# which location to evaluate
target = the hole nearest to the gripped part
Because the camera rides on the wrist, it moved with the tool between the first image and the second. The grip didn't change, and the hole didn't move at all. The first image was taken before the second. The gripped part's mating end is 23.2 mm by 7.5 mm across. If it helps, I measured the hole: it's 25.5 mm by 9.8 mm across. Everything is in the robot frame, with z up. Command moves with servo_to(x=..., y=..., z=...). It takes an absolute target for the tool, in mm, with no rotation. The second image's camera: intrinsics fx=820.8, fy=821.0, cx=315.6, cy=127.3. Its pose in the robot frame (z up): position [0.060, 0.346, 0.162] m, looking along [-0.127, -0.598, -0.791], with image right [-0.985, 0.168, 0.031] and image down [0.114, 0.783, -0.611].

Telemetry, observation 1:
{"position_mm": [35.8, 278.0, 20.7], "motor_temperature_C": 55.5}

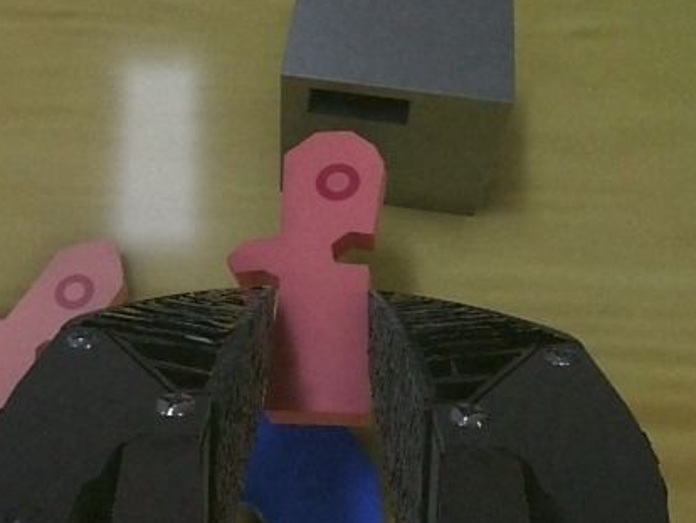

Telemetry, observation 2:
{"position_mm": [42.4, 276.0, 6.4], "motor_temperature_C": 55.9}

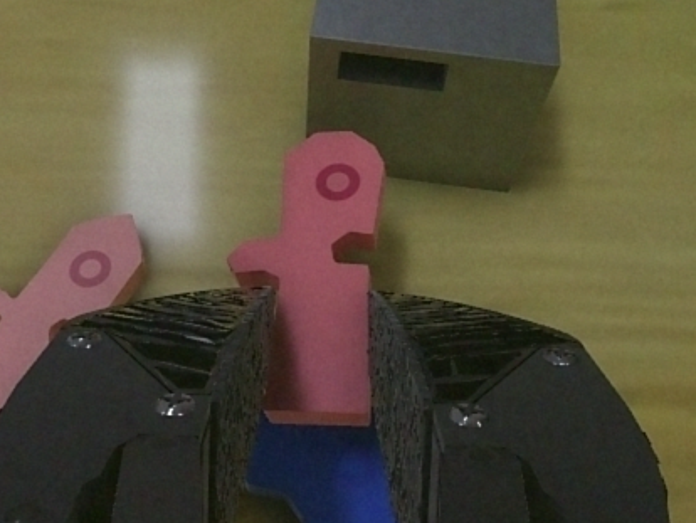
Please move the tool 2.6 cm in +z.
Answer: servo_to(x=42.4, y=276.0, z=32.4)
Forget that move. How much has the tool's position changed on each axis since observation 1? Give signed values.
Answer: [6.6, -2.0, -14.3]
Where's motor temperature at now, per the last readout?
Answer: 55.9 C
